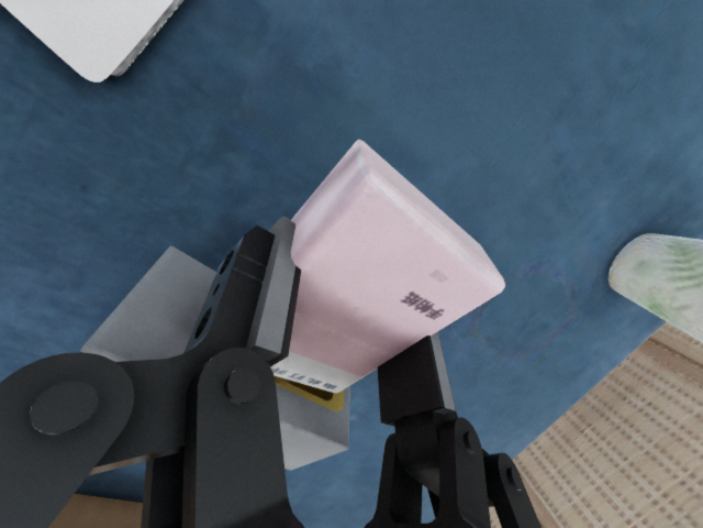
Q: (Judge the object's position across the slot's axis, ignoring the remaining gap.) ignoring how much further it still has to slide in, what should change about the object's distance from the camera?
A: make it farther
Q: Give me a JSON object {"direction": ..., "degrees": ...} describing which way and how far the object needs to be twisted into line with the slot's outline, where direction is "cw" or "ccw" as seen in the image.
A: {"direction": "cw", "degrees": 6.8}
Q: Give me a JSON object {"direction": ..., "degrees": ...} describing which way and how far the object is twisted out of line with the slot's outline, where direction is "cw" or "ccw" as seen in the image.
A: {"direction": "ccw", "degrees": 6.8}
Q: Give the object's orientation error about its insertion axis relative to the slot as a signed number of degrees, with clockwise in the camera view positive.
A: -6.8°
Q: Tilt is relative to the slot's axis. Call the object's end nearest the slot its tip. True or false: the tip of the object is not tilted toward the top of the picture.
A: True
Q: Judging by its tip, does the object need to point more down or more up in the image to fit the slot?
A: up
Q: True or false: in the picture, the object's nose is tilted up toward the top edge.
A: False
